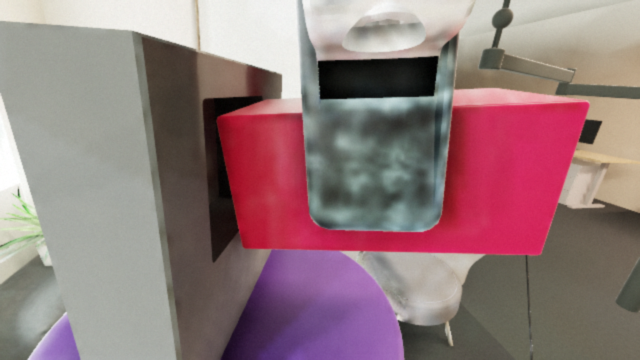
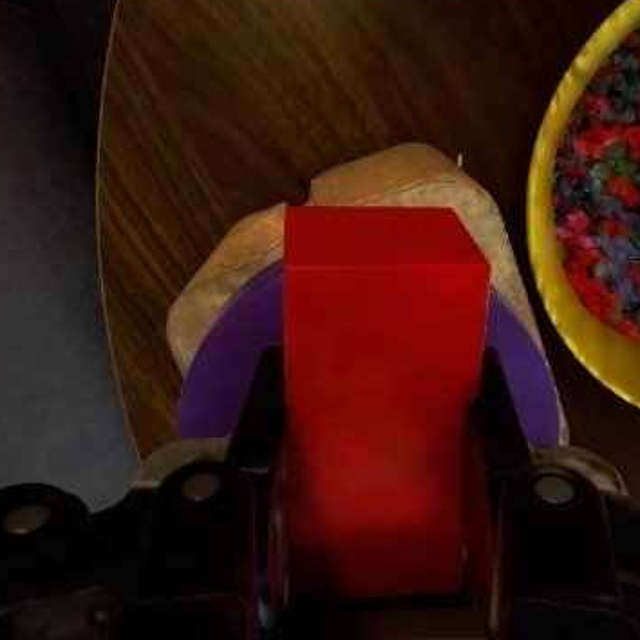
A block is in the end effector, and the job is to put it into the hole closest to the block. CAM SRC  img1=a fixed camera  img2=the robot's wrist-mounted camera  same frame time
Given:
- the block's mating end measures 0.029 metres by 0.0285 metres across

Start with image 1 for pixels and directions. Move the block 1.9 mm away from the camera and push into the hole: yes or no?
No. That move goes the wrong way. Tilt the block's back end 7° down in the image and 4° away from the camera, pivoting on its leading end. Twist it 4° clockwise, as seen from its back end. Move the block 1.9 mm towards the camera. Then slide it straight in.

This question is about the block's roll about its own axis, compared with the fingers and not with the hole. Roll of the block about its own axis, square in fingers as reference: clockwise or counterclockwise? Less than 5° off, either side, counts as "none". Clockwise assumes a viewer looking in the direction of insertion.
Counterclockwise
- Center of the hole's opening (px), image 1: (241, 166)
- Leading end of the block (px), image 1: (254, 165)
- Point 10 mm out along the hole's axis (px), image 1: (282, 170)
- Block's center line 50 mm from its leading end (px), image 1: (471, 162)
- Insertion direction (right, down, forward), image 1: [-0.99, -0.11, 0.06]
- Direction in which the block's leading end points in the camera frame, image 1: [-0.99, 0.01, 0.13]
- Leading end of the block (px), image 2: (368, 539)
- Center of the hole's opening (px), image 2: (378, 551)
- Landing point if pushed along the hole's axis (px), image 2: (367, 551)
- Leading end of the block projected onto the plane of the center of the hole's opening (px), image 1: (244, 164)
